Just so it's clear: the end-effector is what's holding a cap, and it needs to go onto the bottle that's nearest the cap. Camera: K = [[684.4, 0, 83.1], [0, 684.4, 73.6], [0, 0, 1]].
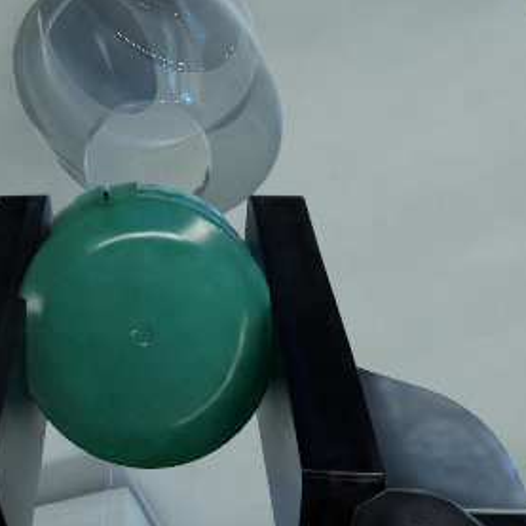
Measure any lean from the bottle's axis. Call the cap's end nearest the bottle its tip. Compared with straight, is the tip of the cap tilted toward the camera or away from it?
The tip is tilted 28.4° away from the camera.
